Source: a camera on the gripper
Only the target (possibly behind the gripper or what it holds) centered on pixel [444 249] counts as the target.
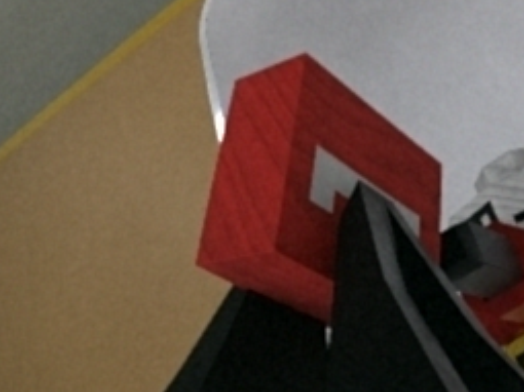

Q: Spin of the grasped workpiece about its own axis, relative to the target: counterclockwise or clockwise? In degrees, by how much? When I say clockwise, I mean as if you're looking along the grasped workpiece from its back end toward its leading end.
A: 13.8 degrees clockwise
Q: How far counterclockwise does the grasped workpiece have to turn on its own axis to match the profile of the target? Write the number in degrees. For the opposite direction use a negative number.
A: +13.8
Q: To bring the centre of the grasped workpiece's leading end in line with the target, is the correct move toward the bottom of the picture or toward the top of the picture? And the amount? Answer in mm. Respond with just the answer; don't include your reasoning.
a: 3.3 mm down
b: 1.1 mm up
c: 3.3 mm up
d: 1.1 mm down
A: c
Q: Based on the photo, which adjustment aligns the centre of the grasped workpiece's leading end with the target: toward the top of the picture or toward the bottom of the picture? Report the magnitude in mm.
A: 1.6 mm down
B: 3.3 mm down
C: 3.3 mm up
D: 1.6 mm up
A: C
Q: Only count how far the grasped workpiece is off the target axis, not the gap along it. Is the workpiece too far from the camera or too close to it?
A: Too far from the camera, by 5.9 mm.
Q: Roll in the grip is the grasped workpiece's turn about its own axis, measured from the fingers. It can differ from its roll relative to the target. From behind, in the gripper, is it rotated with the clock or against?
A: with
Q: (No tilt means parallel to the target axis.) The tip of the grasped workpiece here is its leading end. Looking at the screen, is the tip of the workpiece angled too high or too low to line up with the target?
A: Too low
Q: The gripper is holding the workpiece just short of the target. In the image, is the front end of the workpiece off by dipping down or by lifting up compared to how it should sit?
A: down
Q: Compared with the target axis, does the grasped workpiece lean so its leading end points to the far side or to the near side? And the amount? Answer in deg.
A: 7.5 degrees to the near side
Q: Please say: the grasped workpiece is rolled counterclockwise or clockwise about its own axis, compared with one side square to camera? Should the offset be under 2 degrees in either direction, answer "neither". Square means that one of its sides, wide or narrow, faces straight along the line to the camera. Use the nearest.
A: Counterclockwise
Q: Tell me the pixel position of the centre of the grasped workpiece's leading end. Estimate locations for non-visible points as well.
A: (403, 251)
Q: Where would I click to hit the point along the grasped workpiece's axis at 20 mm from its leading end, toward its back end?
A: (347, 217)
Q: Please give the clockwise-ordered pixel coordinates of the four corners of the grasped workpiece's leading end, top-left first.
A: (375, 182), (443, 163), (437, 332), (361, 342)
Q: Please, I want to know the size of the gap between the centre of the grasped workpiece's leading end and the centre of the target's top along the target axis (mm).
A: 6.5
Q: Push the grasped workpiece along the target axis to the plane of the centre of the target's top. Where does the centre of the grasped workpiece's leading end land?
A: (418, 256)
